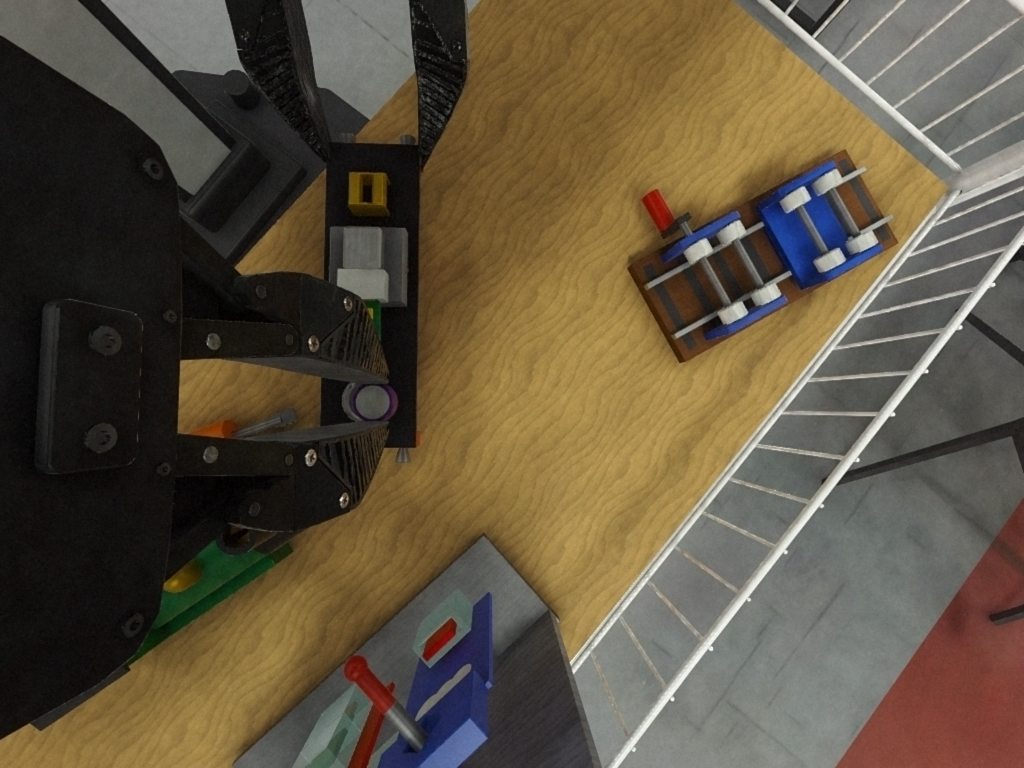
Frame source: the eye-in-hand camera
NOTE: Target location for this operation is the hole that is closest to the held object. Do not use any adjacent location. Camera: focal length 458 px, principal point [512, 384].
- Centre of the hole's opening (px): [365, 400]
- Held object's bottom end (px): [378, 402]
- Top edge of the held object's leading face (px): [378, 382]
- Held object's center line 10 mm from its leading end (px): [372, 402]
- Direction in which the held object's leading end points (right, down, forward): [-0.04, 0.05, 1.00]
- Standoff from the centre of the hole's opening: 15.8 mm
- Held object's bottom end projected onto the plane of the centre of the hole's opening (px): [386, 402]

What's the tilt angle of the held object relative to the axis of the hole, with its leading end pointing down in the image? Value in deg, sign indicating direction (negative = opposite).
0.4

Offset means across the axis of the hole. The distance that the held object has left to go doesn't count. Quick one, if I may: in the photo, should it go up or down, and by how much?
Up, 1.1 mm

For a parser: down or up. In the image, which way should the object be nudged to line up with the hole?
up
